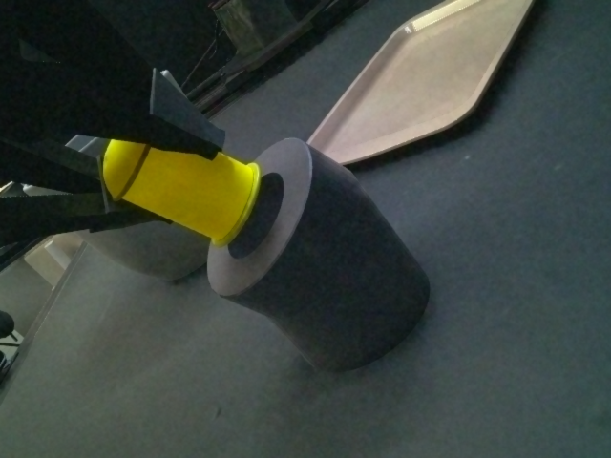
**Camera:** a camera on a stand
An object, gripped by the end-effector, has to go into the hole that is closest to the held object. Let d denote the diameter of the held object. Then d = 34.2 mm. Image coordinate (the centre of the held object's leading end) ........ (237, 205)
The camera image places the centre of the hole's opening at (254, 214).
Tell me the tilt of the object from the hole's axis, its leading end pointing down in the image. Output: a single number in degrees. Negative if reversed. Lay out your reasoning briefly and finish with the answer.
Leading end at (237, 205)
30 mm back along its center line: (163, 170)
If it were straight, that would be at (166, 168)
The difference has a component of 3.1 px down in the image
At about 2.87 px/mm, that's 3.1 / 2.87 = 1.1 mm
Its rear end leans asin(1.1 / 30) = 2° that way, so its leading end points up in the image
Answer: -2
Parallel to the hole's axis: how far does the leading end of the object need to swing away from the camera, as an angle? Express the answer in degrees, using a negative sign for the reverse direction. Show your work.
If it were straight, the object would be seen about 67° from end-on
It's seen about 72° from end-on
Its rear end leans 72 - 67 = 5° farther from the camera, so its leading end points closer to the camera
Answer: 5
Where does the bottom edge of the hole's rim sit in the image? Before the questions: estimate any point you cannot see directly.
(232, 257)
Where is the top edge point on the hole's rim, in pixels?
(276, 172)
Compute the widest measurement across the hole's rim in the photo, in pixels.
95 px
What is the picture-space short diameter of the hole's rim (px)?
39 px
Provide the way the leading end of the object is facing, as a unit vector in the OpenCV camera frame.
[0.82, 0.39, 0.42]
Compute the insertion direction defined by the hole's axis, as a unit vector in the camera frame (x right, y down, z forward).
[0.77, 0.41, 0.49]
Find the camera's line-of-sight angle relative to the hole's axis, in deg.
66°
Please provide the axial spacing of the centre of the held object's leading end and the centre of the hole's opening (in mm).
9.2 mm
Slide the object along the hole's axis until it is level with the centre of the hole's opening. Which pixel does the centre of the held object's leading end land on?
(257, 216)
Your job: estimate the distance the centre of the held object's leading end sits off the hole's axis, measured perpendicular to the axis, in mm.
2.9 mm
